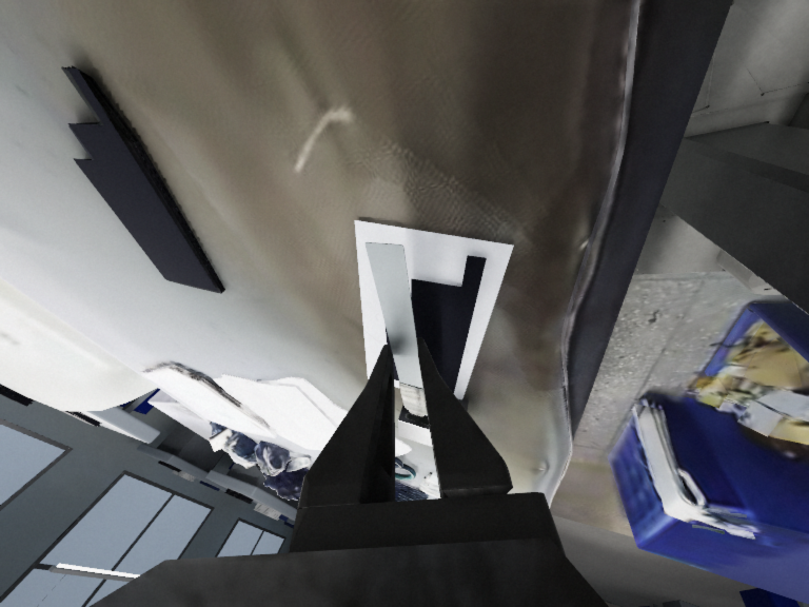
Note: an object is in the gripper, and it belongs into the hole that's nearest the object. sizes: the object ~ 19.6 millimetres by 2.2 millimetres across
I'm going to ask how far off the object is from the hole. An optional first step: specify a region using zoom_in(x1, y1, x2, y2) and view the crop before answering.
zoom_in(360, 340, 470, 450)
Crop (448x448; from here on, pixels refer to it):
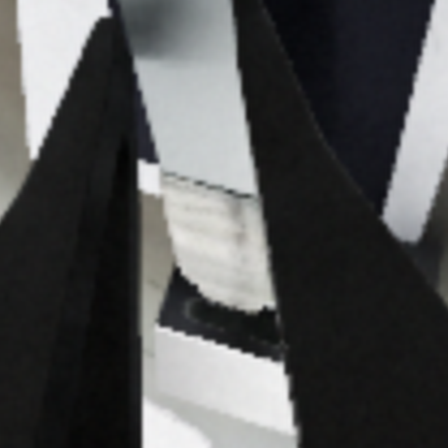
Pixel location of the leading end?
(232,301)
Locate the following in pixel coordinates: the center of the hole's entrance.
(241,323)
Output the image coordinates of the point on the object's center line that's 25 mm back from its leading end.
(219,238)
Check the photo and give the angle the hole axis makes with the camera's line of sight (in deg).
24°
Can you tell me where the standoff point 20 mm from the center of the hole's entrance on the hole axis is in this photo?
(244,276)
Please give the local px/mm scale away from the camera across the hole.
5.0
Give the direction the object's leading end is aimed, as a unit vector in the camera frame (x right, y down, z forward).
[0.12, 0.75, 0.65]
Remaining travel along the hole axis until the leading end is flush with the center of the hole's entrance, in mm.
9.1 mm
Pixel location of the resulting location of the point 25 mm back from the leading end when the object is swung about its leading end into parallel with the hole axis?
(235,238)
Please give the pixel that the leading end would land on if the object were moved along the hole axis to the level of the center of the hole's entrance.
(231,322)
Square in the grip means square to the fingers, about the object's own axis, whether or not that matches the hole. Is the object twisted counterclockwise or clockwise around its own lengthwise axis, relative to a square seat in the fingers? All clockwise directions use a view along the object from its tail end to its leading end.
clockwise
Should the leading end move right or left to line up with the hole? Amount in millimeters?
right, 2.0 mm
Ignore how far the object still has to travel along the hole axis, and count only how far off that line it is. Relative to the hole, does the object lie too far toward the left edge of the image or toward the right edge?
It lies too far toward the left edge.
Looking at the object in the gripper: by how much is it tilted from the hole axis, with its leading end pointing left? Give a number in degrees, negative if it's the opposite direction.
-7
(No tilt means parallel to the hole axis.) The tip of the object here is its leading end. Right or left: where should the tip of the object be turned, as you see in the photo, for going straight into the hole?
left
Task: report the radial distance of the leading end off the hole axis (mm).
2.0 mm
